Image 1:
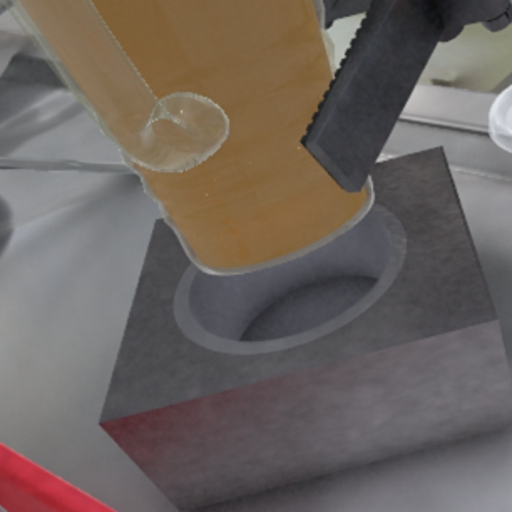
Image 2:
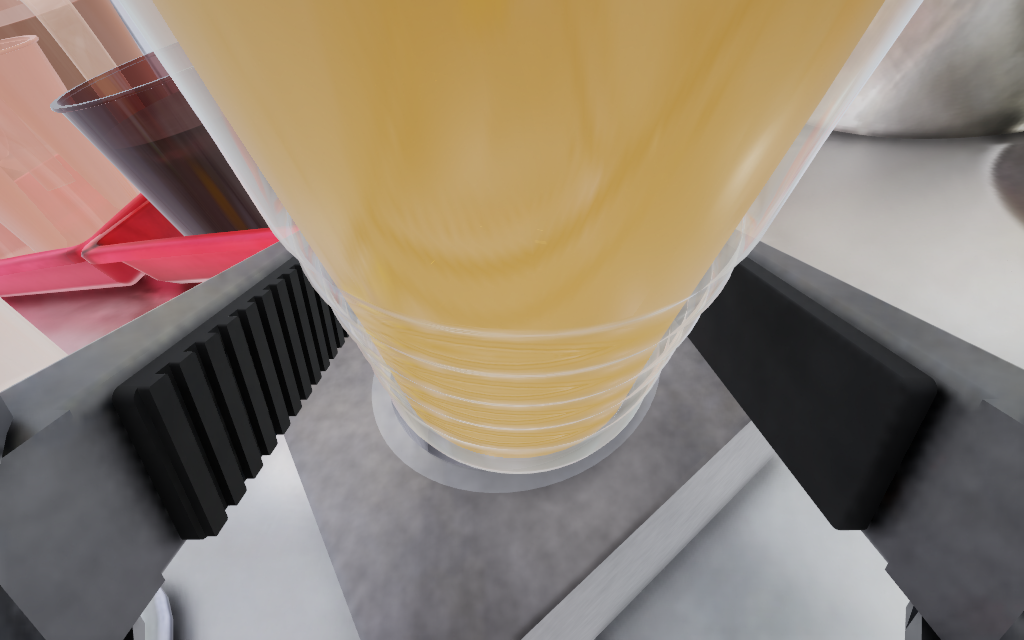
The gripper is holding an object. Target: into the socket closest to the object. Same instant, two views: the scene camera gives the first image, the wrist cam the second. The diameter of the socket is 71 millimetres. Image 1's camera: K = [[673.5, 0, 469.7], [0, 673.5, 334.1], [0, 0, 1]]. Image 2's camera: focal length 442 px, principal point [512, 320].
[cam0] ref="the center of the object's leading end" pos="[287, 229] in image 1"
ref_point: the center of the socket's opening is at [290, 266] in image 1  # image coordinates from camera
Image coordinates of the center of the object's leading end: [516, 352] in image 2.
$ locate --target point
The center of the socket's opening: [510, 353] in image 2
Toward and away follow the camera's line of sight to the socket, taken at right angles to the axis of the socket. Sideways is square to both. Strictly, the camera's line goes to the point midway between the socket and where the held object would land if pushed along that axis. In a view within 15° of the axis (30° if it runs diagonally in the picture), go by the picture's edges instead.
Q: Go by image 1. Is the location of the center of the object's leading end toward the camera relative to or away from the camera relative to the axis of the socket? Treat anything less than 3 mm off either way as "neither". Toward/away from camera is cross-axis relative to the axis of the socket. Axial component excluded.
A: away

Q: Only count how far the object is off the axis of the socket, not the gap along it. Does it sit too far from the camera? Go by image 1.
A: Yes.

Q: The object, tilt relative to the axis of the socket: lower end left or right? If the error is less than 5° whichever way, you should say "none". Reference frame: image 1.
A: none

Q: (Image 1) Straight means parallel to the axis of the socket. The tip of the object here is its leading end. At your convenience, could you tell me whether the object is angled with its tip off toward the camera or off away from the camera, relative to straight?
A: Toward

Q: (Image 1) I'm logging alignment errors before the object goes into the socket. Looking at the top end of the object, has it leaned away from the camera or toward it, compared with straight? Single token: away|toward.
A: away
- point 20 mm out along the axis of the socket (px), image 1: [267, 217]
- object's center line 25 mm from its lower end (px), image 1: [255, 160]
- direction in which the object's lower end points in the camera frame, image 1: [0.27, 0.80, 0.53]
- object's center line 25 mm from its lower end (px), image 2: [517, 286]
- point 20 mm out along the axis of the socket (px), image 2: [496, 301]
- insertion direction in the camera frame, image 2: [0.18, 0.71, 0.68]
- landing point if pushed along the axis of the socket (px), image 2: [522, 374]
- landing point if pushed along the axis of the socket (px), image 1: [296, 249]
